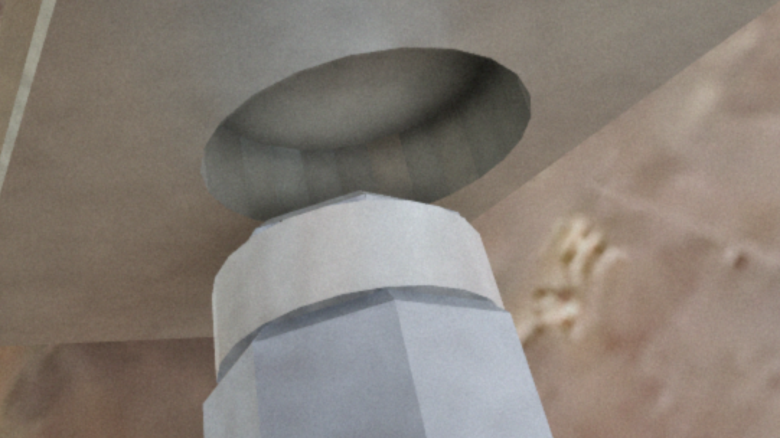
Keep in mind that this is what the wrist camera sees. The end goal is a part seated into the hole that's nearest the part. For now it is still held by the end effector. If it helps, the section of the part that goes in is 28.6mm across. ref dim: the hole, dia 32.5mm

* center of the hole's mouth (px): (370,154)
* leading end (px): (347,259)
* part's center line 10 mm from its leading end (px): (363,343)
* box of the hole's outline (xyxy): [200, 47, 531, 227]
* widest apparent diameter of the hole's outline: 339 px
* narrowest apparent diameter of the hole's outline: 166 px
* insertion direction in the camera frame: [-0.21, -0.87, 0.44]
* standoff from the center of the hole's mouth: 6.3 mm
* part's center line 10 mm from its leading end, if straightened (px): (366,349)
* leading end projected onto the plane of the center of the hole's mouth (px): (336,207)
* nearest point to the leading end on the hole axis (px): (384,210)

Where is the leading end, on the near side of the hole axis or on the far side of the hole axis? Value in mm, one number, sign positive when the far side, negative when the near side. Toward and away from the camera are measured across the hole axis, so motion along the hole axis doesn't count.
10.5

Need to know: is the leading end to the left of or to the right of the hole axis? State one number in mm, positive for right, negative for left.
-4.7

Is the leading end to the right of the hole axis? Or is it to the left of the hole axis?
left

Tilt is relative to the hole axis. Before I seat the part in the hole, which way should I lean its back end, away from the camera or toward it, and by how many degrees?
Away from the camera, by 11 degrees.
